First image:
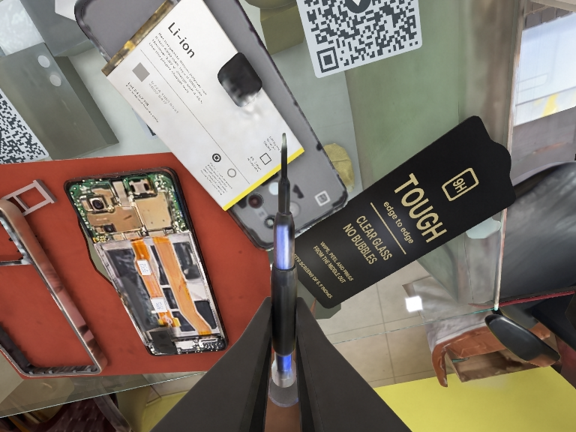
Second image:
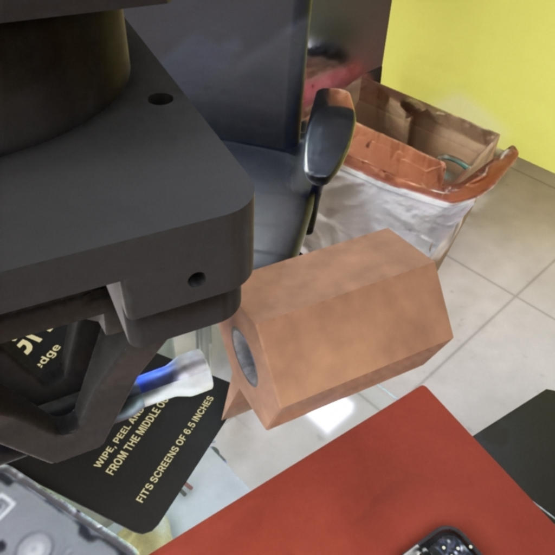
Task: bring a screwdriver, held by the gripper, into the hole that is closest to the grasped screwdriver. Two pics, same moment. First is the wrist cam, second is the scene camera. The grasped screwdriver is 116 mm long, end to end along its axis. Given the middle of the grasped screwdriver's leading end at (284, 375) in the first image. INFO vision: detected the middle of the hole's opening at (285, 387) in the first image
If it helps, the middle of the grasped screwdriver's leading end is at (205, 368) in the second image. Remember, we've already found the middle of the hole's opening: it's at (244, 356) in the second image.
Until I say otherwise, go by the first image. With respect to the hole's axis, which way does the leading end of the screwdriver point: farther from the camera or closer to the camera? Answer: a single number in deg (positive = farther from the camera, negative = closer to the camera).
0
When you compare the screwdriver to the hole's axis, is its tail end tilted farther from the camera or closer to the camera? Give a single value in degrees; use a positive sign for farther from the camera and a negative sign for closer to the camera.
0
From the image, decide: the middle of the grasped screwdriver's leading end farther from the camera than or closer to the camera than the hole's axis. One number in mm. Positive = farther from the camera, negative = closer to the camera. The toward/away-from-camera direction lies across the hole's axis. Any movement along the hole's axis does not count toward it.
-1.8
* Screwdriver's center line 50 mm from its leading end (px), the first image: (283, 299)
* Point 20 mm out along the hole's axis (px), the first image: (285, 361)
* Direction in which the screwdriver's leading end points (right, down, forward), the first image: [0.00, 0.92, 0.39]
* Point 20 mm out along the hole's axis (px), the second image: (180, 380)
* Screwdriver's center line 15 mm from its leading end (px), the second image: (156, 386)
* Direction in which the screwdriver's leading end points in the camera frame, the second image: [0.89, -0.29, 0.34]
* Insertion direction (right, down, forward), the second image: [0.89, -0.29, 0.34]
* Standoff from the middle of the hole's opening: 12.4 mm
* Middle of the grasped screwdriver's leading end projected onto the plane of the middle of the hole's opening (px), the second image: (244, 354)
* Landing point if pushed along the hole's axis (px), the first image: (284, 390)
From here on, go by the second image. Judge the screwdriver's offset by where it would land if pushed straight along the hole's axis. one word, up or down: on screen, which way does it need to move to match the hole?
down
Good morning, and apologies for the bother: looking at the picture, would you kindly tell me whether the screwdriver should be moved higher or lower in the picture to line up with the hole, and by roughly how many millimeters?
Lower, by 0.7 mm
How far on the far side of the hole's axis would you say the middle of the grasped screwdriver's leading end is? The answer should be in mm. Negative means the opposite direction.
-1.8
